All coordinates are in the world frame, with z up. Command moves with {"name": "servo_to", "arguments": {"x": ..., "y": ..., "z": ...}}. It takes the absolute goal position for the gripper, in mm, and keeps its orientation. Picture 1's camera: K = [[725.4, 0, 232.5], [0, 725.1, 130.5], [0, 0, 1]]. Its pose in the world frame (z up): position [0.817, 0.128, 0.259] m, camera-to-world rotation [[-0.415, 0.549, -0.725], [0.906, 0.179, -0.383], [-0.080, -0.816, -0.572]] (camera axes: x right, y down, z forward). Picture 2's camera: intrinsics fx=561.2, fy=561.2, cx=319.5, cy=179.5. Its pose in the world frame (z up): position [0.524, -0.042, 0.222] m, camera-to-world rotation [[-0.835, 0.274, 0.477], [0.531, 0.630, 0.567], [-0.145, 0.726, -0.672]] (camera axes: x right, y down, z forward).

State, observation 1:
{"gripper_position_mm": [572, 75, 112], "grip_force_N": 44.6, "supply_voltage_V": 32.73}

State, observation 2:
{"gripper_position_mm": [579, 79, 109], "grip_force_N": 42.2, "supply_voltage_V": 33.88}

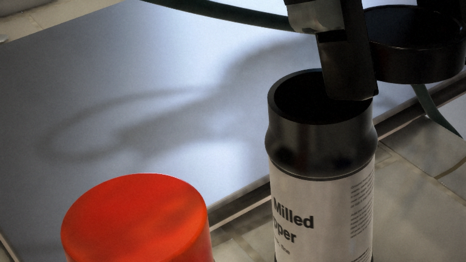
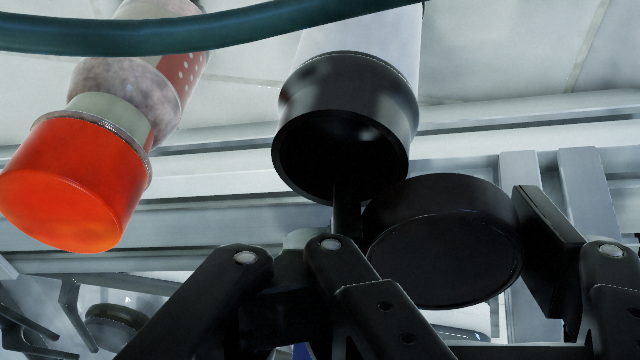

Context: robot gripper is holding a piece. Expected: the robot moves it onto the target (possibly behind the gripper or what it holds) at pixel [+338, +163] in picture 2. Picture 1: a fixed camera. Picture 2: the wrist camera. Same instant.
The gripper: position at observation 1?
[572, 75, 112]

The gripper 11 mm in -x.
{"name": "servo_to", "arguments": {"x": 568, "y": 79, "z": 109}}

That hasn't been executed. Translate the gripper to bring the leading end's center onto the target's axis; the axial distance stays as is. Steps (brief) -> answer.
Now at [579, 79, 109]
Move by [19, -27, 0]
x: 579 + 19 = 598
y: 79 - 27 = 52
z: 109 + 0 = 109
=> {"name": "servo_to", "arguments": {"x": 598, "y": 52, "z": 109}}
